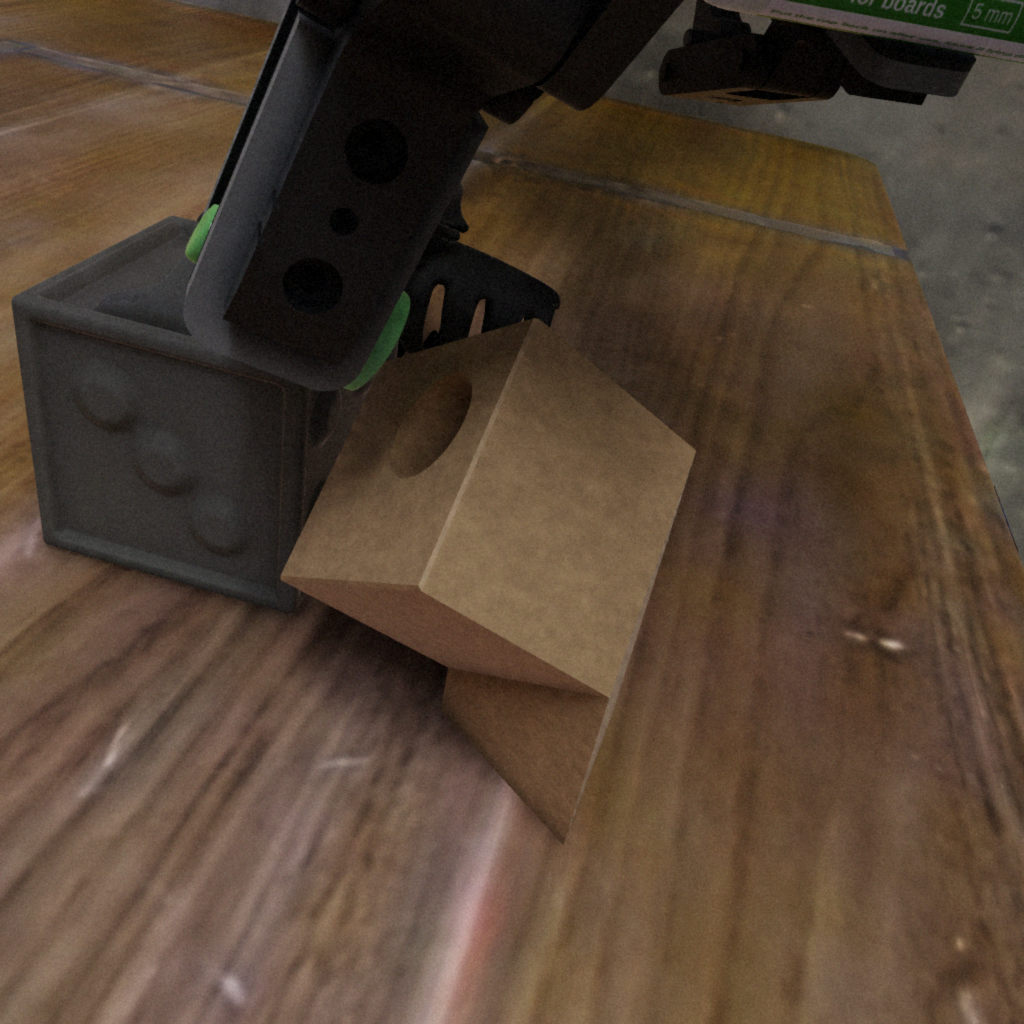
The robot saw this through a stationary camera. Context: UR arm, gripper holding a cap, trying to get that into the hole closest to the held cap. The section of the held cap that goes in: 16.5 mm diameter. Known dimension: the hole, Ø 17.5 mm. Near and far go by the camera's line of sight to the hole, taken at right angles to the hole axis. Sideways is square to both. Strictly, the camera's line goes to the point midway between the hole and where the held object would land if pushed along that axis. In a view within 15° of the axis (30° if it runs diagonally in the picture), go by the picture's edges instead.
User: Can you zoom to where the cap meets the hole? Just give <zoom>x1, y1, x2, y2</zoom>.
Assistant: <zoom>150, 180, 640, 670</zoom>
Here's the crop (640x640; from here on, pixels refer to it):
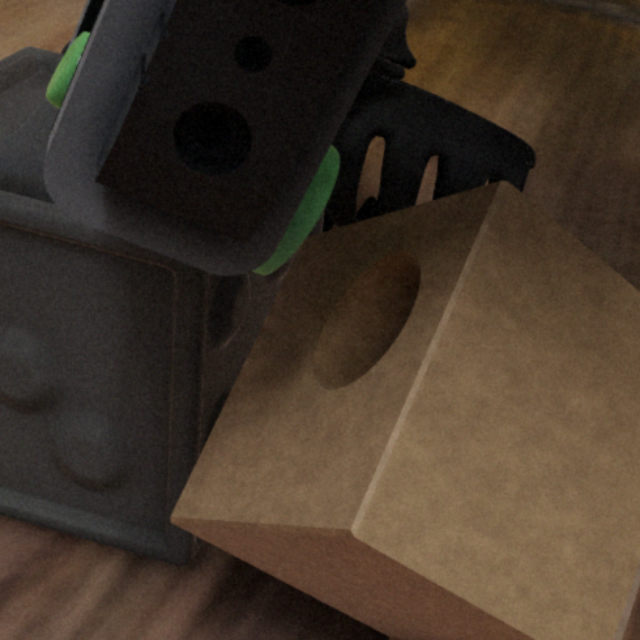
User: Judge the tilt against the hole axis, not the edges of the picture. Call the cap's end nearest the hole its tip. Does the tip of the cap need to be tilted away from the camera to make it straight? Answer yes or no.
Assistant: yes
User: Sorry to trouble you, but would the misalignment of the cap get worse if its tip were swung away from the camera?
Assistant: No
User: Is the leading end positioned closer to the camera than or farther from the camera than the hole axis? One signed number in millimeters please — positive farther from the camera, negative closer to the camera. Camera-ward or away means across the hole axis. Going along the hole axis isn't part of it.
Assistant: 4
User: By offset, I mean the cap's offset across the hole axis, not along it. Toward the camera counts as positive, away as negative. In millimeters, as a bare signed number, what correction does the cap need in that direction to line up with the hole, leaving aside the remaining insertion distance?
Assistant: 4
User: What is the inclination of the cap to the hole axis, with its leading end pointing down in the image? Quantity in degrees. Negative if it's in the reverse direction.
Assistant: -3
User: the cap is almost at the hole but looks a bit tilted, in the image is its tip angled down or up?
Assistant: its tip is angled up.
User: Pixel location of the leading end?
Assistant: [297, 211]
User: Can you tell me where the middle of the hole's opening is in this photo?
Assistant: [365, 319]
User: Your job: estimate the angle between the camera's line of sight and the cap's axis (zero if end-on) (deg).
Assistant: 73°
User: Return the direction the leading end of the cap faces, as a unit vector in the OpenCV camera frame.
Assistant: [0.76, 0.44, 0.48]
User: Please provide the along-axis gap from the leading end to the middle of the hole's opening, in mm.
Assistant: 12 mm
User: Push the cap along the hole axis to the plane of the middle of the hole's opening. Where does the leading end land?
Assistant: [381, 272]
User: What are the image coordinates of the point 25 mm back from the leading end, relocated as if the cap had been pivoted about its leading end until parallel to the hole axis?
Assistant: [92, 63]
